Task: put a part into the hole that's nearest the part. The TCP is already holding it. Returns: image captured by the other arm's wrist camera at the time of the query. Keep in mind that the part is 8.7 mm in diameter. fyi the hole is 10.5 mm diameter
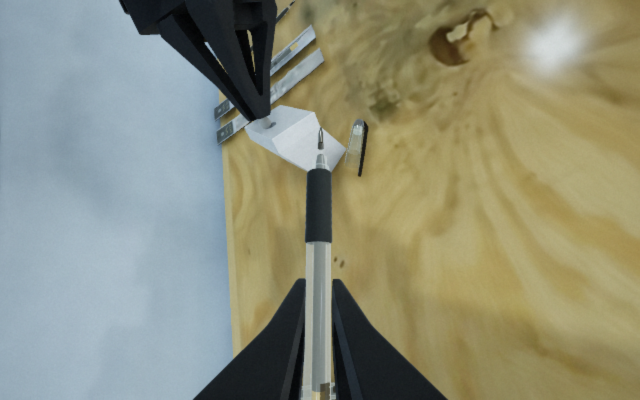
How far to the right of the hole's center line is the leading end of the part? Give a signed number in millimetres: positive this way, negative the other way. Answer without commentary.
-2
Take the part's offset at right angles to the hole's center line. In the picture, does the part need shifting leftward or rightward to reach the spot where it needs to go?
It needs shifting rightward.
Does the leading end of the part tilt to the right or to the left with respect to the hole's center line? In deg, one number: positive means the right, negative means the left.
10
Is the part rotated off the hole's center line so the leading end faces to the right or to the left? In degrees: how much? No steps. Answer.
10 degrees right
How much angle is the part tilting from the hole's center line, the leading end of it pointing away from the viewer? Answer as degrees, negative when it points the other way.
12
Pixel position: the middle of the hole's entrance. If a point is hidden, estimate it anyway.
(270, 125)
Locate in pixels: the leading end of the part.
(266, 124)
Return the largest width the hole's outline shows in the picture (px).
13
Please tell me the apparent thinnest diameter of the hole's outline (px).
5
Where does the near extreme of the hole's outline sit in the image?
(271, 127)
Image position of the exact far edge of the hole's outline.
(269, 123)
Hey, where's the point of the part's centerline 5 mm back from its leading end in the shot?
(263, 120)
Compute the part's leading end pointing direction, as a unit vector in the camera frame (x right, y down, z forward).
[0.43, 0.52, 0.74]
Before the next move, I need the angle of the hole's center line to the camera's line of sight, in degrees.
71
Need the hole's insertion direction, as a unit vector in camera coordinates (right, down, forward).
[0.34, 0.73, 0.59]
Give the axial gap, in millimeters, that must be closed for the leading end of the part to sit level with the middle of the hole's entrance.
2 mm
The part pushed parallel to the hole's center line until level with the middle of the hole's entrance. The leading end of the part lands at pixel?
(267, 126)
